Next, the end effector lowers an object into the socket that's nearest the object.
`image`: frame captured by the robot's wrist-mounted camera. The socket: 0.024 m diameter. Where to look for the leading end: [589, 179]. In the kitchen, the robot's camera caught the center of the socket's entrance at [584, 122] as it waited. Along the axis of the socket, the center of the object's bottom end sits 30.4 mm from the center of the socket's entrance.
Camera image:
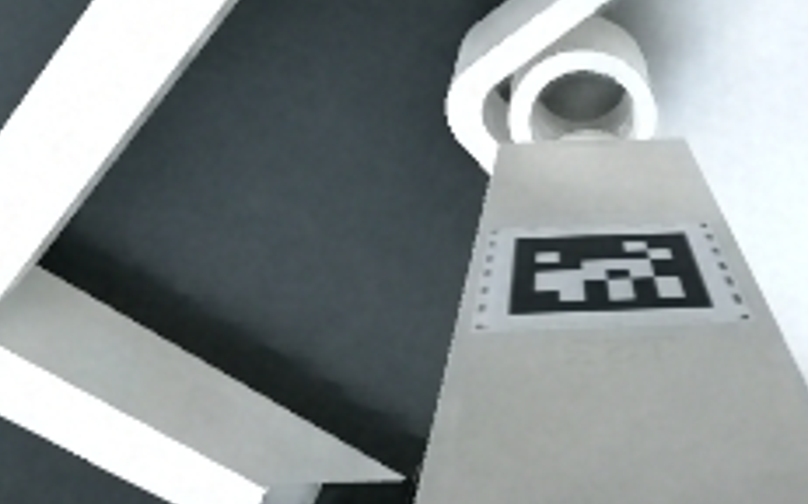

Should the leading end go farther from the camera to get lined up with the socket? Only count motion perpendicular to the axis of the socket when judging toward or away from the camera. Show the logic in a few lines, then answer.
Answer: Leading end at [589, 179], socket at [584, 122]
Gap along the axis ≈ 30.4 mm
Pushed straight in, it lands at [584, 114]
Its miss has a component of 7.3 px closer to the camera
Scale that way ≈ 4.14 px/mm
Offset = 7.3 / 4.14 = 1.8 mm
So: Yes

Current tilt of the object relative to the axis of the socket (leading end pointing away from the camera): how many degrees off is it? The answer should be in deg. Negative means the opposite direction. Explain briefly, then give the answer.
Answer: If it were straight, the object would be seen about 28° from end-on
It's seen about 18° from end-on
Its back end leans 28 - 18 = 10° closer to the camera, so its leading end points farther from the camera
So: 10

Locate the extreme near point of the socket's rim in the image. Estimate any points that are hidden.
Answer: [580, 70]

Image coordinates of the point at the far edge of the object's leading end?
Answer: [592, 228]

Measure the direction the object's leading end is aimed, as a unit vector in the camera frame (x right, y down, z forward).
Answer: [-0.06, -0.28, 0.96]

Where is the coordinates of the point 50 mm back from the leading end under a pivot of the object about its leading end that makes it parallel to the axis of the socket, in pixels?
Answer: [601, 343]

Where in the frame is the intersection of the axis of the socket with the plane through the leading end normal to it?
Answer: [589, 187]
